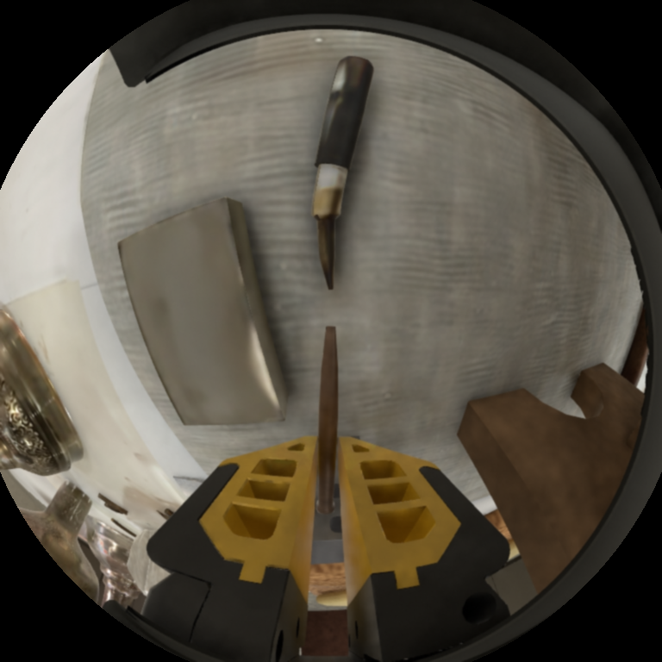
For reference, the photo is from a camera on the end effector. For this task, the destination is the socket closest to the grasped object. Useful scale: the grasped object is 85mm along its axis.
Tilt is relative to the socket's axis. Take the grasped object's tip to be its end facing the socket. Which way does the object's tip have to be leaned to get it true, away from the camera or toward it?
Away
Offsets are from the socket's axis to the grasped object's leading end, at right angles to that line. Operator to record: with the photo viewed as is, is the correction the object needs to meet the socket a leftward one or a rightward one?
Rightward
